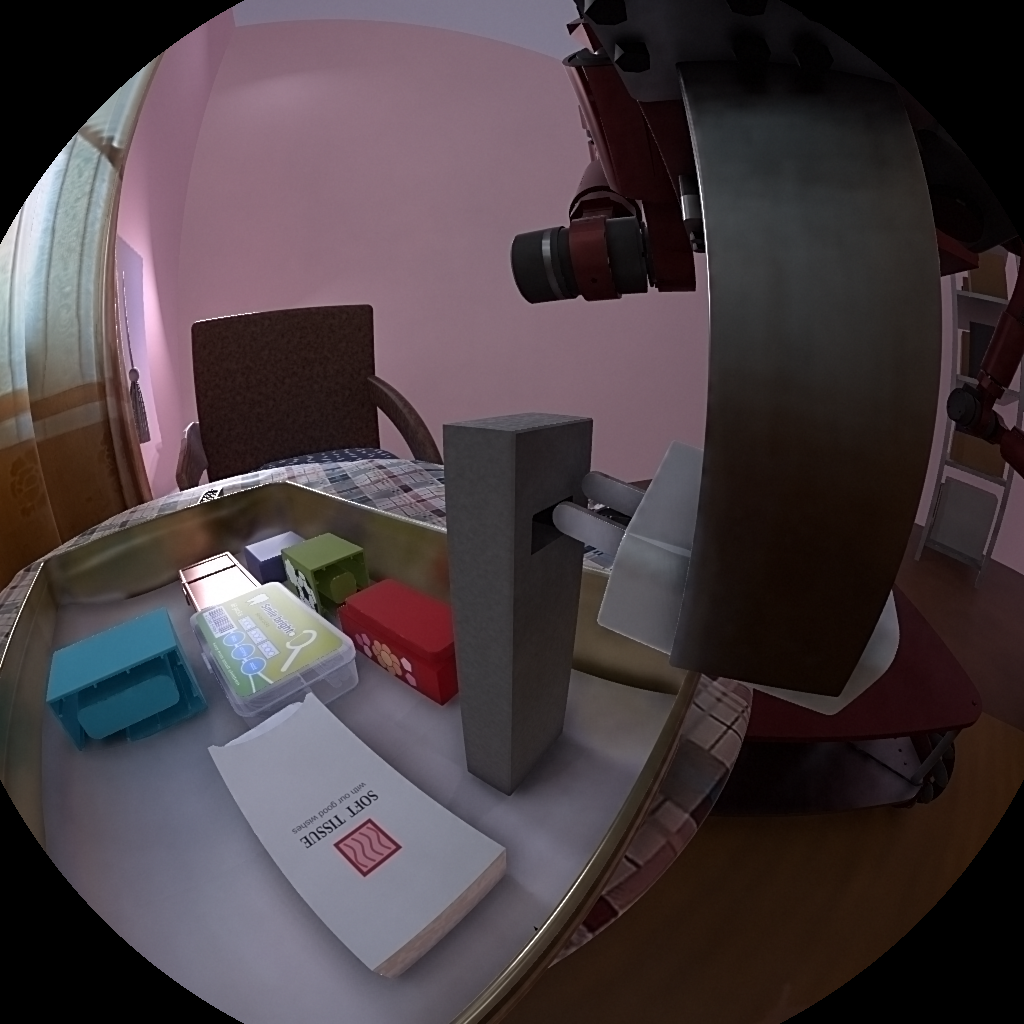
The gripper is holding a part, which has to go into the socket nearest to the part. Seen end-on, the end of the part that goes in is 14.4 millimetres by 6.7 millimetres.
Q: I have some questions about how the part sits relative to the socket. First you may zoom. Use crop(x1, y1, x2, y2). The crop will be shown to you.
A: crop(470, 420, 700, 650)
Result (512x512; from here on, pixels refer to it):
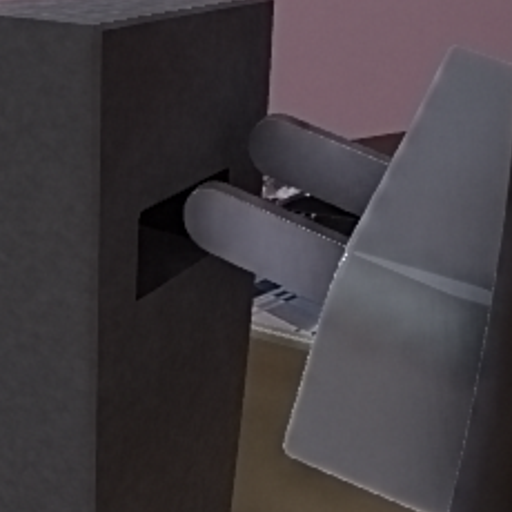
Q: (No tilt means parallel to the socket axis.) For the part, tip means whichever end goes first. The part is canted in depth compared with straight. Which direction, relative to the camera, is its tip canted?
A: Toward the camera
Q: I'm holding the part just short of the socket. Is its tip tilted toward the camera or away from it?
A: Toward the camera.
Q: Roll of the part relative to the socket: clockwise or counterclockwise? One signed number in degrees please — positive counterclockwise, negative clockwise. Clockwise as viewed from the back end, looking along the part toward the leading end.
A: 14
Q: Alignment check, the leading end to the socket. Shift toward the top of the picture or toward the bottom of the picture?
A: Down
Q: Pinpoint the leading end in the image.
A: (218, 168)
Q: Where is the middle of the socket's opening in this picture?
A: (185, 230)
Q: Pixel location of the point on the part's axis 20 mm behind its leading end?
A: (440, 251)
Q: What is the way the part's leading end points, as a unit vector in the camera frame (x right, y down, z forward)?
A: [-0.85, -0.34, 0.39]
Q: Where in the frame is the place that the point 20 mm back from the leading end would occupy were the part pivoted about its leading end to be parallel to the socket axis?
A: (445, 218)
